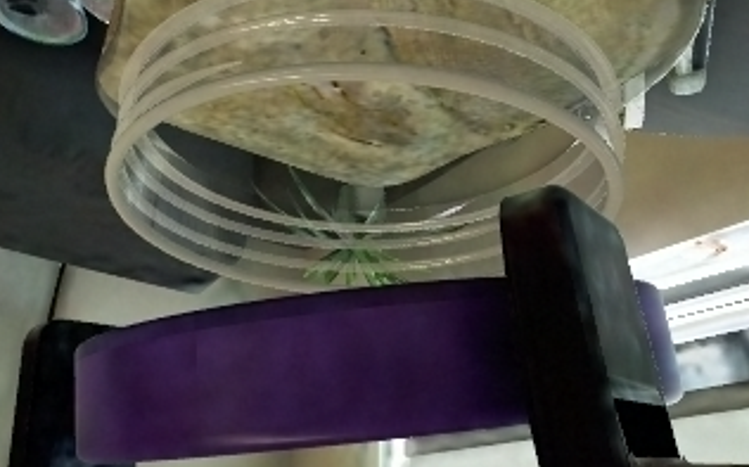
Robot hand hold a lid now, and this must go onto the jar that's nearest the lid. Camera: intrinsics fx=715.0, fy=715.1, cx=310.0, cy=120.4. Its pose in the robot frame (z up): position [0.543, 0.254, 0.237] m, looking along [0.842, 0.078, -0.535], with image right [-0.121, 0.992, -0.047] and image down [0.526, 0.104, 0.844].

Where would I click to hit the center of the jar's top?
(359, 217)

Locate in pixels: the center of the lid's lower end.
(366, 329)

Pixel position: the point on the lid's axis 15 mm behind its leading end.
(377, 423)

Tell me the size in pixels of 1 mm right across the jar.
5.6

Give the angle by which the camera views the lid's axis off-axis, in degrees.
84 degrees

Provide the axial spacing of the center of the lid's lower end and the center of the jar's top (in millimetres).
17.6 mm

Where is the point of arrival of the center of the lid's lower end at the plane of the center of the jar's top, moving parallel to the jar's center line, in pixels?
(366, 235)

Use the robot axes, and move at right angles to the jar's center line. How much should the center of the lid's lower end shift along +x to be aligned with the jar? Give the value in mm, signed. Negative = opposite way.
-7.1

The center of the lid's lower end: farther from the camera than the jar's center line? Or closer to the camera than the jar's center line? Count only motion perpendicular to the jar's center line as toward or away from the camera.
farther

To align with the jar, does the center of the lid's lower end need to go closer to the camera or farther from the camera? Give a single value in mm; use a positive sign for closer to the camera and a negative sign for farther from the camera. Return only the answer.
7.5

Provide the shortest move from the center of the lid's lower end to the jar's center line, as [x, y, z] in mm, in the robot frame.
[-7.1, -2.8, 0.0]

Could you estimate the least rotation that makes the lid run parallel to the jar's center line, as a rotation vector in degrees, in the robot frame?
[9, -9, 0]

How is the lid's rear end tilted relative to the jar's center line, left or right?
right

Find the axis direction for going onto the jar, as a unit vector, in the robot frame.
[0.00, 0.00, -1.00]

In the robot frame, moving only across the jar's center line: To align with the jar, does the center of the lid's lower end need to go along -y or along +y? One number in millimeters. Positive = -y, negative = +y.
2.8

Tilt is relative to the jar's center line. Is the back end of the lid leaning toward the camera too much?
No
